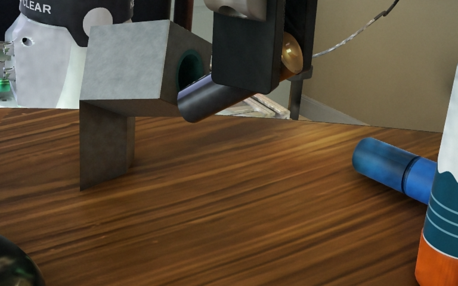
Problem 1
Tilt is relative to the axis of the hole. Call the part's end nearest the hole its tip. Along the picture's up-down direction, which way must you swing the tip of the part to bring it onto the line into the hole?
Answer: Upward

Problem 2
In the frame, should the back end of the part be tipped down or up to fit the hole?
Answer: down

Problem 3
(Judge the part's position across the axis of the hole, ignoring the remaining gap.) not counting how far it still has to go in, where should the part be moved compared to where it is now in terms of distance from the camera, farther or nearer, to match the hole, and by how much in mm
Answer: farther, 8.3 mm

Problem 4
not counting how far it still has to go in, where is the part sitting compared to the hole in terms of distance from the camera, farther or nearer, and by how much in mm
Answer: nearer, 8.3 mm

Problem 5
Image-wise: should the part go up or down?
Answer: Up

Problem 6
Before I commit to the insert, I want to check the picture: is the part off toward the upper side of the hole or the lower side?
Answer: It's off toward the lower side in the picture.

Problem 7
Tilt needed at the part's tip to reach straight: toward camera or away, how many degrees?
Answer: Toward, 6°

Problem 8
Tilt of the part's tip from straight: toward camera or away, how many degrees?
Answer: Away, 6°
